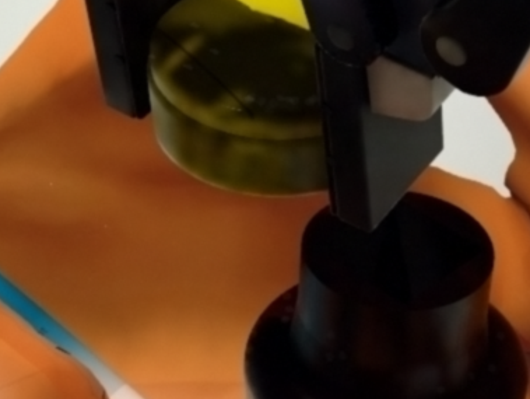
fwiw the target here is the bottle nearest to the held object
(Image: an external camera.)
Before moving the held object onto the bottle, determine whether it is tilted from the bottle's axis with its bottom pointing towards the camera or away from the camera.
Away

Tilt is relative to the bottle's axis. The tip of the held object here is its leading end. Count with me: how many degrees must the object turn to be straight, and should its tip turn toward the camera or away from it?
3 degrees, toward the camera.

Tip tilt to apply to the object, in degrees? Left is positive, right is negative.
+2°

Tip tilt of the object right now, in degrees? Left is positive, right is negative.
-2°

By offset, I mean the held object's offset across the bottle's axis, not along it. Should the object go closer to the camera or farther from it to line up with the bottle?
Farther

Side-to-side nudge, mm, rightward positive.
21 mm

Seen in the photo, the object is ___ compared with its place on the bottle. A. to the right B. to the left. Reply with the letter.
B
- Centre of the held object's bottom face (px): (280, 115)
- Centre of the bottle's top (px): (398, 248)
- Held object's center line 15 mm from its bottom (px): (280, 38)
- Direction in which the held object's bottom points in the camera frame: [-0.05, 0.77, 0.63]
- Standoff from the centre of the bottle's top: 30 mm
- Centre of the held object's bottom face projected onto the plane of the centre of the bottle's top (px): (271, 263)
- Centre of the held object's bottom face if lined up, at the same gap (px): (412, 101)
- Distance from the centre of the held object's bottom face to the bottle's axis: 22 mm
